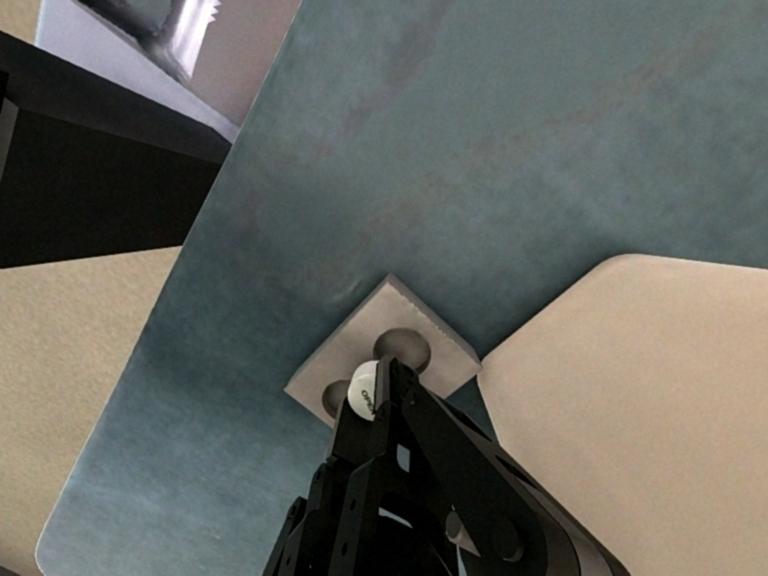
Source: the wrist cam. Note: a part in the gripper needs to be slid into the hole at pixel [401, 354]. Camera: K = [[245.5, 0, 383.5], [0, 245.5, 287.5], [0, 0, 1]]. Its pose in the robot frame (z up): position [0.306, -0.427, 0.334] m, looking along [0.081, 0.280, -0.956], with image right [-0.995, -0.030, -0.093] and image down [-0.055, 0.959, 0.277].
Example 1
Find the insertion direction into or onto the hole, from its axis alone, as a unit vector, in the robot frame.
[0.00, 0.00, -1.00]

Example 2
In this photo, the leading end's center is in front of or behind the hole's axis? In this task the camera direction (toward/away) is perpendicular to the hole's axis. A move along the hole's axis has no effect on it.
Behind

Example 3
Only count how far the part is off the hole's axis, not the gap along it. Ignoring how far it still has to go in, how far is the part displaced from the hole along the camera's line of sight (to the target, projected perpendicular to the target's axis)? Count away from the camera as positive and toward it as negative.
+19 mm

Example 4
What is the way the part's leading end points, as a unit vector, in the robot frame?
[-0.02, 0.00, -1.00]

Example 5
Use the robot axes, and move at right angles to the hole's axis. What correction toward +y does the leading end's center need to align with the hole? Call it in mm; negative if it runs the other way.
-19

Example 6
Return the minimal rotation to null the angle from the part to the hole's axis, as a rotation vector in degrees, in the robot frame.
[0, -1, 0]

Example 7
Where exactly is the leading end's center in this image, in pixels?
[378, 383]

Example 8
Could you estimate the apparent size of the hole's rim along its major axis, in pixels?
59

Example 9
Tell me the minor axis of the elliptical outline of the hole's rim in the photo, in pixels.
51

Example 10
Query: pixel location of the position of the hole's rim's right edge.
[430, 358]

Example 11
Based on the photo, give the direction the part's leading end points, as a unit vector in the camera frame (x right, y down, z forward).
[0.11, -0.27, 0.96]

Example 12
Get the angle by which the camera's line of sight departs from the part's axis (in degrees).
38

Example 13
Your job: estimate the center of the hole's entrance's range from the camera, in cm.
15.5 cm

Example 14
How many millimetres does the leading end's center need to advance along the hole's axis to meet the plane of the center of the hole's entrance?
5 mm

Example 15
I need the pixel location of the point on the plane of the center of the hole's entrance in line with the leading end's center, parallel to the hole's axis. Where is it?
[379, 378]

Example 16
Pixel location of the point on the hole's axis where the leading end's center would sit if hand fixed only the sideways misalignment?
[401, 358]
